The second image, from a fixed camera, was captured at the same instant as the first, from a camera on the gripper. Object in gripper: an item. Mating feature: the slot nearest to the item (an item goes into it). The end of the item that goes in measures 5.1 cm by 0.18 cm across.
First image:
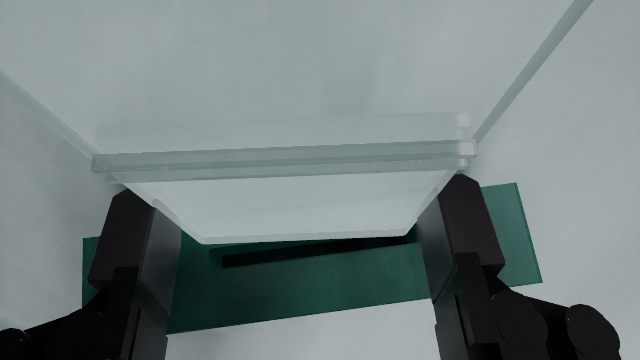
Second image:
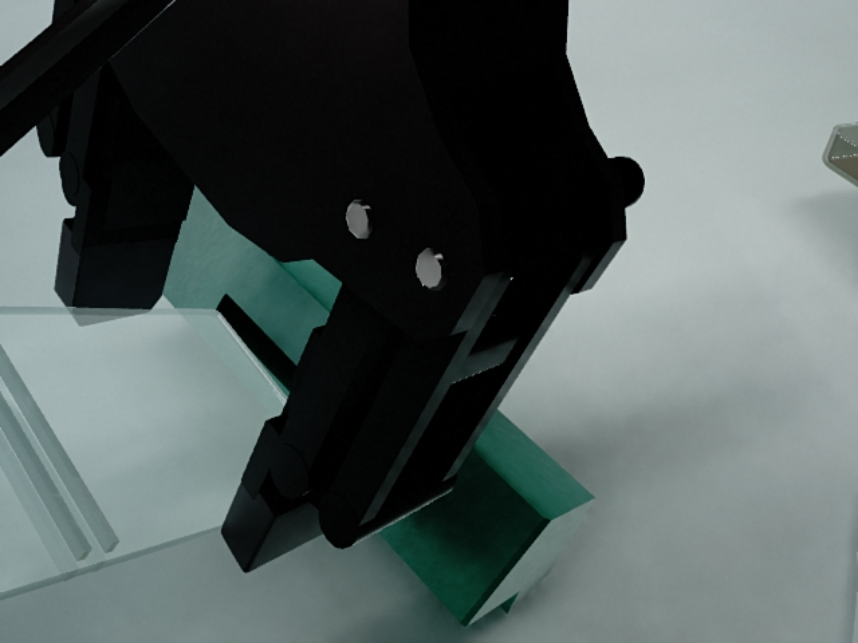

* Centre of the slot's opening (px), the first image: (314, 245)
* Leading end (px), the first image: (303, 236)
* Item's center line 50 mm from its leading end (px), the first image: (288, 162)
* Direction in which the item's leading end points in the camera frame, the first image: [0.01, 0.33, 0.94]
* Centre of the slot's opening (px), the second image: (292, 378)
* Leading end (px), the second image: (281, 394)
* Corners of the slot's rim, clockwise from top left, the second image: (225, 292), (383, 455), (369, 476), (214, 311)
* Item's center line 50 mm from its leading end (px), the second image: (49, 422)
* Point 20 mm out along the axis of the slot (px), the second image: (223, 380)
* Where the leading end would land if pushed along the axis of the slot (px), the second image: (295, 393)
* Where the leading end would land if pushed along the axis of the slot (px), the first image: (303, 239)
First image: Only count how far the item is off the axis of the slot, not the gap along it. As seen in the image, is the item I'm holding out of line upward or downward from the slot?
upward
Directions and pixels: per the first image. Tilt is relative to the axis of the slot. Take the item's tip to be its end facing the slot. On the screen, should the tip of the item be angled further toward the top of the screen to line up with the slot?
Yes
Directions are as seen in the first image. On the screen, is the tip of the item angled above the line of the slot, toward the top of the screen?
No
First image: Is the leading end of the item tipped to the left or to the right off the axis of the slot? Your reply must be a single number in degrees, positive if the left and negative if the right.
-1
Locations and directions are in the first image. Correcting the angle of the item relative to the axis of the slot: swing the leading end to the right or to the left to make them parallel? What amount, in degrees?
Left, 1°
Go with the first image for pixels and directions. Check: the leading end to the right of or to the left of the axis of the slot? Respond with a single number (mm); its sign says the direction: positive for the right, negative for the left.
-3
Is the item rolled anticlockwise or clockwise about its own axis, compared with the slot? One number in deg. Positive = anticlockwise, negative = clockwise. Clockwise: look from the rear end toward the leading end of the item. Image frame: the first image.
-5
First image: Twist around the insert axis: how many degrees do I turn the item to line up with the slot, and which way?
5°, counterclockwise
